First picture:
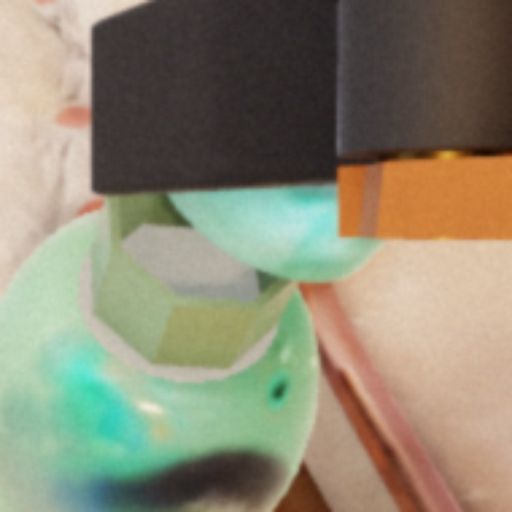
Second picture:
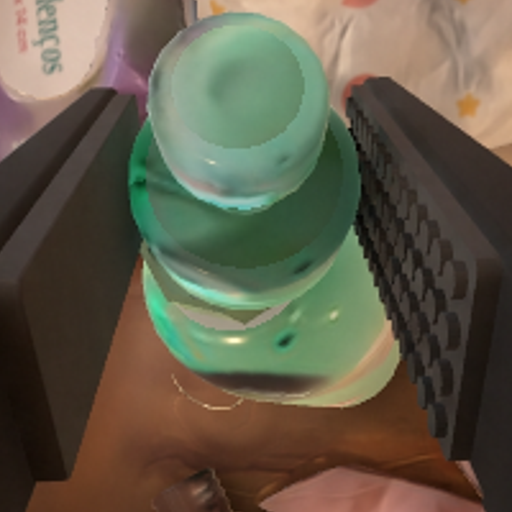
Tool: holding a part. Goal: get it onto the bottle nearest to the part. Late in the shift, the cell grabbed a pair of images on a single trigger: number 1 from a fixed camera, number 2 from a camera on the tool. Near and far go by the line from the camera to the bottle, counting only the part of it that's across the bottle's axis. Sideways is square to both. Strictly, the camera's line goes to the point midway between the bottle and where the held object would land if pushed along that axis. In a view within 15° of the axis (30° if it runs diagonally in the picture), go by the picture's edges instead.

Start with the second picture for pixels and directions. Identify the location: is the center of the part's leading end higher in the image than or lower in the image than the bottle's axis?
higher
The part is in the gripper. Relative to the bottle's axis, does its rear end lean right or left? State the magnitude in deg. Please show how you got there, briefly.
Leading end at (247, 211)
30 mm back along its center line: (241, 135)
If it were straight, that would be at (181, 138)
The difference has a component of 58.1 px right
At about 7.85 px/mm, that's 58.1 / 7.85 = 7.4 mm
Its rear end leans asin(7.4 / 30) = 14° that way, so its leading end points left
Answer: right, 14°
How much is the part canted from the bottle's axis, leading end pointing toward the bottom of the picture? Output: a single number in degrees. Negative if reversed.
0
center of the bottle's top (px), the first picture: (205, 226)
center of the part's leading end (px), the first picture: (262, 184)
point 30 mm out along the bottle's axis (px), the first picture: (273, 55)
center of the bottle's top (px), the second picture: (212, 234)
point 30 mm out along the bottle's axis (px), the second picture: (140, 174)
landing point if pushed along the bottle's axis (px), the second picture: (254, 219)
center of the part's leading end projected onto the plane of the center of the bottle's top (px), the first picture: (251, 207)
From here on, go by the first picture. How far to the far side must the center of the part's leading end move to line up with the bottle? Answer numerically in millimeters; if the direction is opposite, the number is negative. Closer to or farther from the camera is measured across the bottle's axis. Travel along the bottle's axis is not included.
-6.4
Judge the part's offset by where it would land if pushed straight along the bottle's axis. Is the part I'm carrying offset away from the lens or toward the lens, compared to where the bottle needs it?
It's offset away from the lens.
